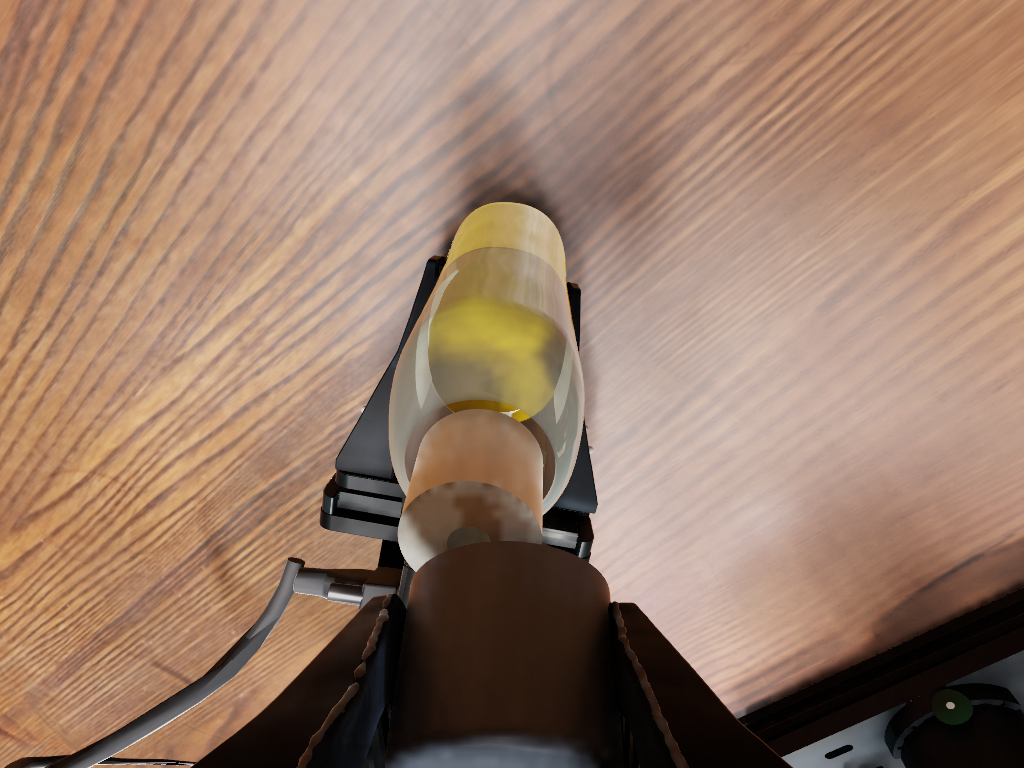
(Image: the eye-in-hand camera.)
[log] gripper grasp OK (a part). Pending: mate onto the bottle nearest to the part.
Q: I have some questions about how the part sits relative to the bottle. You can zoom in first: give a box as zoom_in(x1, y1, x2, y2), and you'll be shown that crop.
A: zoom_in(320, 288, 800, 768)
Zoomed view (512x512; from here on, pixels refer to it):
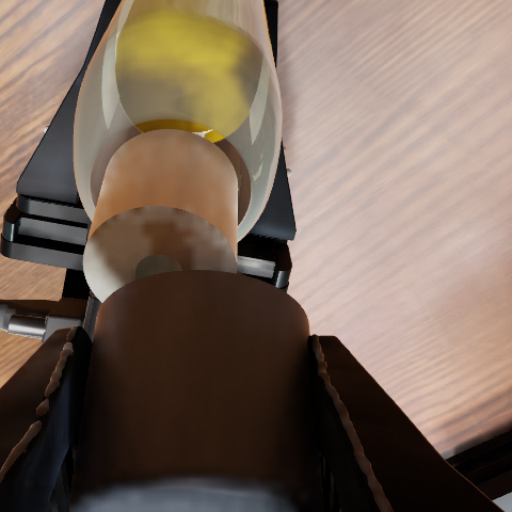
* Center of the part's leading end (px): [202, 330]
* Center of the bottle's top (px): [159, 273]
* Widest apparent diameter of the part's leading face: 213 px
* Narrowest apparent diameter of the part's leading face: 108 px
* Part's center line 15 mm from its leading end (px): [199, 434]
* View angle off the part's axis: 61 deg
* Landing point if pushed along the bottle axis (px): [205, 275]
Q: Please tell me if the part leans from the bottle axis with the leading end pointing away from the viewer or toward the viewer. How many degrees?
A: Toward, 15 deg
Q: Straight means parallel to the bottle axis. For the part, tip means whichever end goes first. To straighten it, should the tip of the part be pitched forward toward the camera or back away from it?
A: The tip should be pitched back away from the camera.
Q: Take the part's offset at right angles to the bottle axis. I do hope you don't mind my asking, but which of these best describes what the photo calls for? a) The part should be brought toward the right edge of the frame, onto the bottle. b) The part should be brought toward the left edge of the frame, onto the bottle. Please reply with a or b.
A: b
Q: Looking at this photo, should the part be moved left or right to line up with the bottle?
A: It should be moved left.
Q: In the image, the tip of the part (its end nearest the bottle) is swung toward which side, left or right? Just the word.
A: left
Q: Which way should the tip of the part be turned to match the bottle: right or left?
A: Right
